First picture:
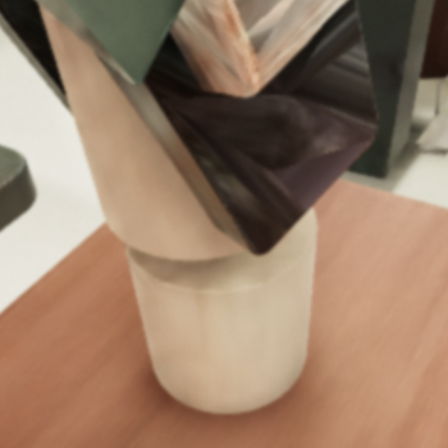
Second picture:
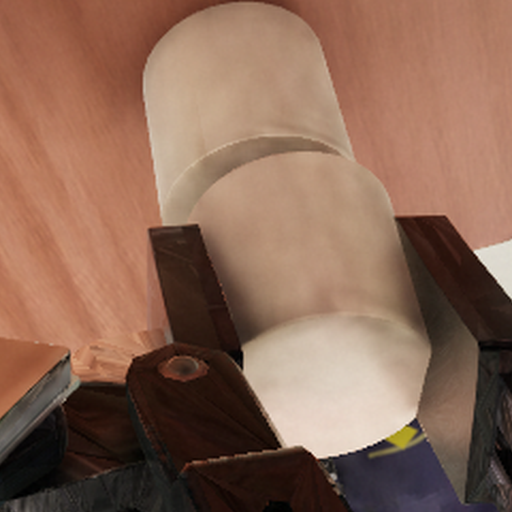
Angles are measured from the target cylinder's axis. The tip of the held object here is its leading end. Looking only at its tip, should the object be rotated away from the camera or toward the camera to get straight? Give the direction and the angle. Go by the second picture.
Toward the camera, 3°

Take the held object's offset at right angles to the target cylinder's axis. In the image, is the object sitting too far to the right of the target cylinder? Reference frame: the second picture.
Yes

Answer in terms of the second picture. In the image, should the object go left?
Yes

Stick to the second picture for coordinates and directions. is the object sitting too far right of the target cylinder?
yes
